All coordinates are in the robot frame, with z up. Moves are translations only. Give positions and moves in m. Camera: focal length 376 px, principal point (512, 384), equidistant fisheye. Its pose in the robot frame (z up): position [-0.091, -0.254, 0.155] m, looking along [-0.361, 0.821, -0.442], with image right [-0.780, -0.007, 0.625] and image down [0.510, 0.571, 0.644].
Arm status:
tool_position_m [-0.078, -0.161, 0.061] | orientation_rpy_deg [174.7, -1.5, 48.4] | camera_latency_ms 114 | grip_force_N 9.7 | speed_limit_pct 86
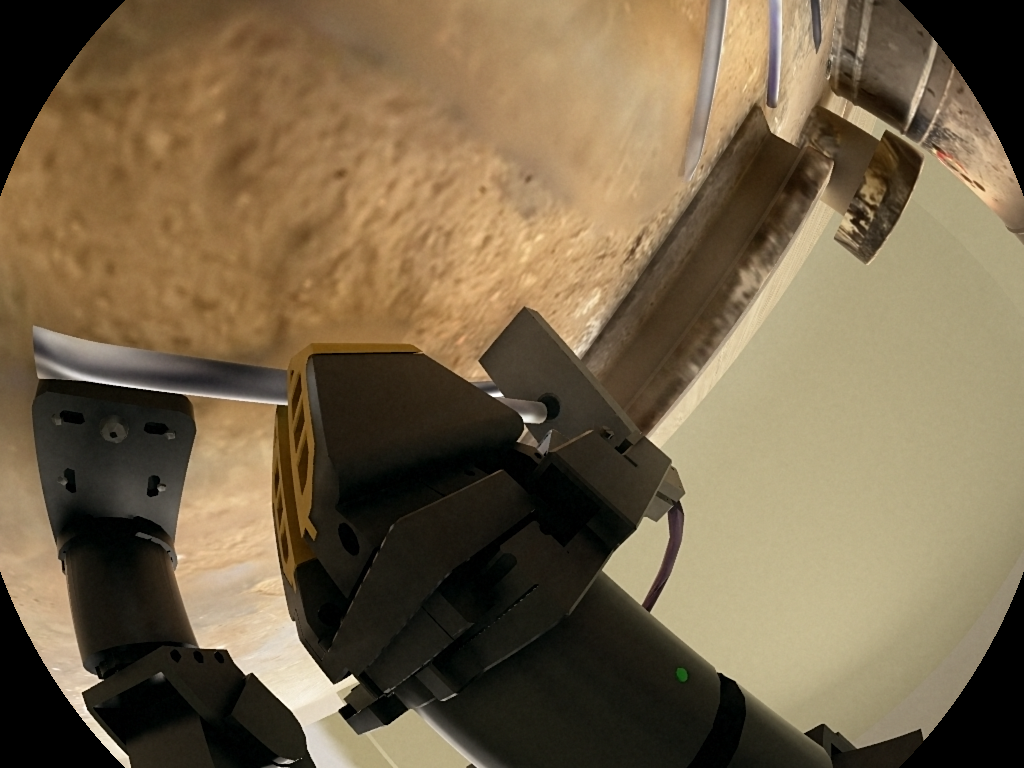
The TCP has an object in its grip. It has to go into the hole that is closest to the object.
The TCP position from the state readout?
[-0.078, -0.161, 0.061]
